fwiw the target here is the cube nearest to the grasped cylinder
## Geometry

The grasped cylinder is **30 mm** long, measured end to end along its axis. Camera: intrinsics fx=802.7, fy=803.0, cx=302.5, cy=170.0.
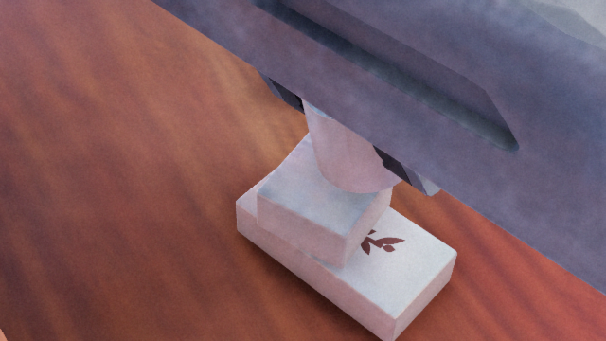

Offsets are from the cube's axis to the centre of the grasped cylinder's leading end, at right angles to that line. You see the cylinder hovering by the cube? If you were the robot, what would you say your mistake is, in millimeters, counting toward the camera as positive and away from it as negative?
-5.1 mm
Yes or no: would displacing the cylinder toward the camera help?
Yes
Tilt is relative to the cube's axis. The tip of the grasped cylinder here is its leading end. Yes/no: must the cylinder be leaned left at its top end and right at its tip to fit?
no
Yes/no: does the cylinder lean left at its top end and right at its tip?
yes
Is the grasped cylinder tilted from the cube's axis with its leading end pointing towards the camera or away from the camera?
away
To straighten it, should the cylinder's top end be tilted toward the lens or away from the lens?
Away from the lens, 5.0 degrees.
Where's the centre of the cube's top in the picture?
[326, 180]
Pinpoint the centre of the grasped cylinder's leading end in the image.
[366, 152]
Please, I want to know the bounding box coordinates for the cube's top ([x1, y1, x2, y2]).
[253, 128, 397, 239]
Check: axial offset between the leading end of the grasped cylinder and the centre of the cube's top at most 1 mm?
no
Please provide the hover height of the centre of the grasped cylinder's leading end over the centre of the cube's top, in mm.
8.0 mm
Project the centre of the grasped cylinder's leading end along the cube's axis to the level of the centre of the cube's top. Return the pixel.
[364, 171]
